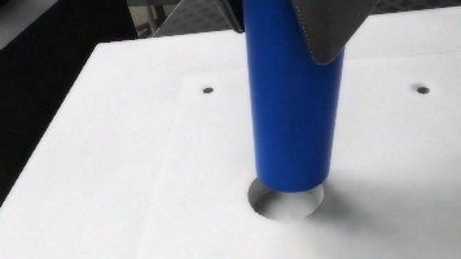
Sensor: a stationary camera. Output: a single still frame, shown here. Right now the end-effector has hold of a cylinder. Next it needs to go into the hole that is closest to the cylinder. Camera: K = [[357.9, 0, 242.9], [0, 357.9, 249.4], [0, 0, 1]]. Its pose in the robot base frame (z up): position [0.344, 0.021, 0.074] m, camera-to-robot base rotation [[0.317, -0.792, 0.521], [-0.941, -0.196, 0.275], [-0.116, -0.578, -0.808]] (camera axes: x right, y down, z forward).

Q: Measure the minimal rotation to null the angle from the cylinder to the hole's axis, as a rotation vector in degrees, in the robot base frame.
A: [-1, -3, 0]

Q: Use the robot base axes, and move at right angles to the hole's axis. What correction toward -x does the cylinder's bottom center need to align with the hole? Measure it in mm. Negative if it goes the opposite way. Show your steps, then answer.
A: Move to the right ≈ -1.6 mm, along [0.26, -0.96, 0.00]
Move further from the camera ≈ -1.1 mm, along [0.96, 0.26, 0.00]
x: -1.6 × 0.26 + -1.1 × 0.96 = -1.5 mm
=> 1.5

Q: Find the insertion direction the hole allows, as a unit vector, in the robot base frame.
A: [0.00, 0.00, -1.00]

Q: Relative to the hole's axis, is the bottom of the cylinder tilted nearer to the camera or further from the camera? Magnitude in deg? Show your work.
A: If it were straight, the cylinder would be seen about 48° from end-on
It's seen about 51° from end-on
Its top leans 51 - 48 = 3° further from the camera, so its bottom points nearer to the camera
=> Nearer, 3°

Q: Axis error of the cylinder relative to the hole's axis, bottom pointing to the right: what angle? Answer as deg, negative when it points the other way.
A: -2

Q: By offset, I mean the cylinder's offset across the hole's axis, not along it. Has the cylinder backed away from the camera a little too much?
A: Yes

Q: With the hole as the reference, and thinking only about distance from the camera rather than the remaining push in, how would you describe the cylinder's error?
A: Further from the camera than the target

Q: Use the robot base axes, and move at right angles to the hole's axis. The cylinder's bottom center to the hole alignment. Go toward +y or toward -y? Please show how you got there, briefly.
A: Move to the right ≈ -1.6 mm, along [0.26, -0.96, 0.00]
Move further from the camera ≈ -1.1 mm, along [0.96, 0.26, 0.00]
y: -1.6 × -0.96 + -1.1 × 0.26 = 1.2 mm
=> +y
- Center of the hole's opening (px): (285, 192)
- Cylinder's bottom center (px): (292, 169)
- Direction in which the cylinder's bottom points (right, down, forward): [0.09, 0.61, 0.78]
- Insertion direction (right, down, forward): [0.12, 0.58, 0.81]
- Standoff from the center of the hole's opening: 5.8 mm
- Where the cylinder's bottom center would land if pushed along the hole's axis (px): (292, 188)
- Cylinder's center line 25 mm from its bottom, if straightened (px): (291, 50)
